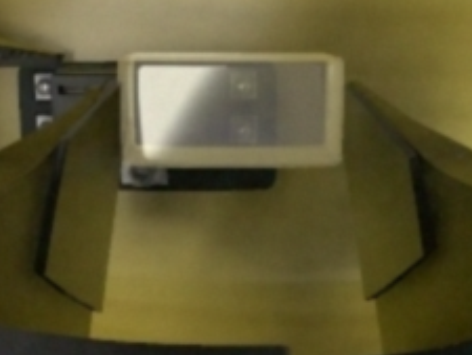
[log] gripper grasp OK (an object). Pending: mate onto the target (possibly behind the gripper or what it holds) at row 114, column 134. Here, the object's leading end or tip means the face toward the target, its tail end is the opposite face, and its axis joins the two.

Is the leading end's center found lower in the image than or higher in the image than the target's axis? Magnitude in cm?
higher, 0.49 cm
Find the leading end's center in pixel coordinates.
(230,102)
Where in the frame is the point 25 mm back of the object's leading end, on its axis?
(231,114)
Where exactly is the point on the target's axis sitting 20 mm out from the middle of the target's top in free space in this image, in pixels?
(123,124)
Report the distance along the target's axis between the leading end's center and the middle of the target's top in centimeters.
Can't tell exactly from nearly end-on: roughly 0.00 to 0.70 cm. A look from the side would help.
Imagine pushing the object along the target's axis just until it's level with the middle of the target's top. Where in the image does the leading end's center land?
(229,100)
